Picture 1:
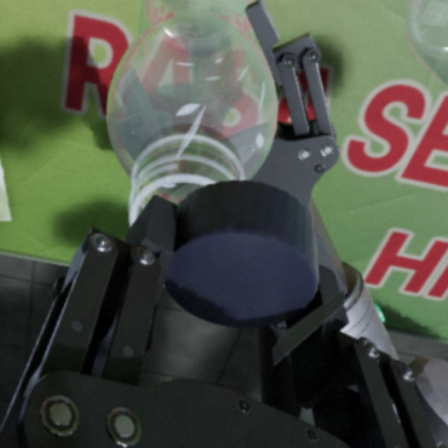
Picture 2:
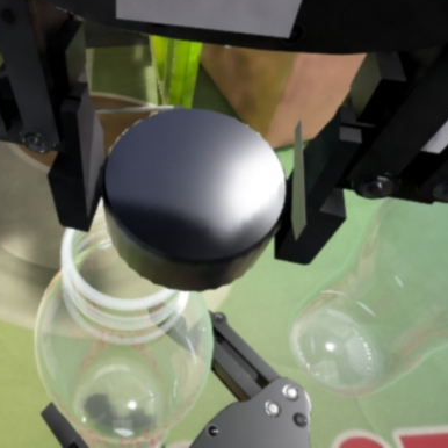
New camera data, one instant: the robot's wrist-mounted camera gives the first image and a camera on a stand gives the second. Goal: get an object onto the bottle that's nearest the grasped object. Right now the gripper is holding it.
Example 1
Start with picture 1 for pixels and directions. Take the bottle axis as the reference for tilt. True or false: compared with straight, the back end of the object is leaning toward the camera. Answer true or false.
false
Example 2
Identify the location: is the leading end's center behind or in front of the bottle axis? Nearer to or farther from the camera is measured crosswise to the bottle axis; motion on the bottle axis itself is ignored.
in front
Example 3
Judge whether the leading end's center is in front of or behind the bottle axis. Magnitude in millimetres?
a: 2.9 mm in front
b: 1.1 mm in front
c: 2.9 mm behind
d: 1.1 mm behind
b
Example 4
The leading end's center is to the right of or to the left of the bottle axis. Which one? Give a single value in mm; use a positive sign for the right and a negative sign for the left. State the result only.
15.9
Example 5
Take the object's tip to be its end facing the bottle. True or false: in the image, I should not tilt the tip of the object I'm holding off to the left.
False
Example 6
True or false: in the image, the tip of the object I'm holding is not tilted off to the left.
True
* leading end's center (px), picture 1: (240, 234)
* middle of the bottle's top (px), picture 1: (184, 224)
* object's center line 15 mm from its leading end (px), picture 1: (238, 276)
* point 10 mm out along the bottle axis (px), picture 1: (183, 247)
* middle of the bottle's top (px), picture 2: (126, 243)
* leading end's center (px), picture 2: (185, 212)
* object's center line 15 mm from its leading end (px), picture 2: (191, 181)
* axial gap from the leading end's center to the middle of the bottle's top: 5.3 mm
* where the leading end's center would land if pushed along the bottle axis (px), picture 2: (182, 224)
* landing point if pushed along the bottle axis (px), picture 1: (240, 222)
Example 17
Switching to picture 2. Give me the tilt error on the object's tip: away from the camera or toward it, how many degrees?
Away from the camera, 7°
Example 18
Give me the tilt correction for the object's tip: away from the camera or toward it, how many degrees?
Toward the camera, 7°
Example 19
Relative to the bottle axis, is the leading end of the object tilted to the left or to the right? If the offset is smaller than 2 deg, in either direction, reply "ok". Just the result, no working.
ok
